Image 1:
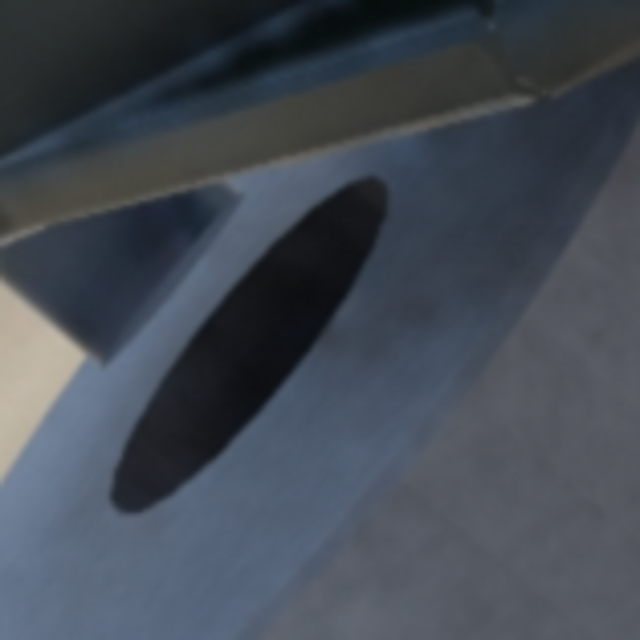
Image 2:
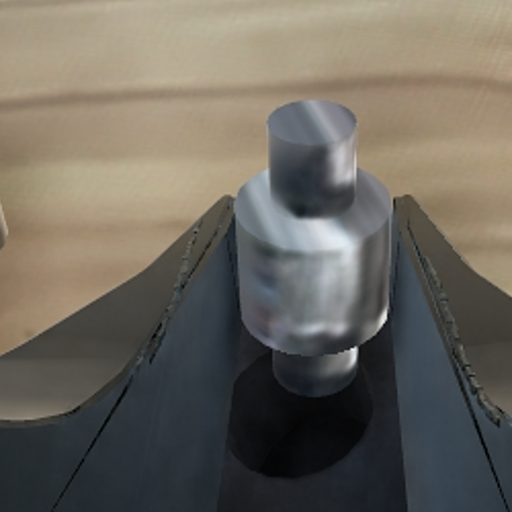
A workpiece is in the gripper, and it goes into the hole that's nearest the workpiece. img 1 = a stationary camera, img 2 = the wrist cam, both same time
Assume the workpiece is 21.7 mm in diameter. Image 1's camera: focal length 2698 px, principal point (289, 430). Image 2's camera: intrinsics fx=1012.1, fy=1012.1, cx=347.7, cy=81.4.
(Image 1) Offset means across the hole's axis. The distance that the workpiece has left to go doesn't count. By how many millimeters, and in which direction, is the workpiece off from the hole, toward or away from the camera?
5 mm away from the camera
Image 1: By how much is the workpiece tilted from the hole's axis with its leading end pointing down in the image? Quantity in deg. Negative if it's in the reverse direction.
1
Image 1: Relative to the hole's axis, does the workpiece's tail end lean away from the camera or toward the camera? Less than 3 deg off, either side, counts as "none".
Away
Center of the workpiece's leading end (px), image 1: (173, 280)
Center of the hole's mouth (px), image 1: (246, 343)
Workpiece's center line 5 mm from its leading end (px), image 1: (106, 225)
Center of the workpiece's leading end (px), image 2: (315, 365)
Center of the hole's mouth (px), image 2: (297, 405)
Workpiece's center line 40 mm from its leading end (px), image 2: (312, 141)
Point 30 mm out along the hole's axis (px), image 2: (248, 279)
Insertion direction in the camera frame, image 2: [0.19, 0.77, 0.61]
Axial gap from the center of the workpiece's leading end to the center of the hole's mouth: 4 mm
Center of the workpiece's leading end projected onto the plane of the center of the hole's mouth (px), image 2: (321, 382)
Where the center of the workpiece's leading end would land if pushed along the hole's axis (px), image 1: (231, 328)
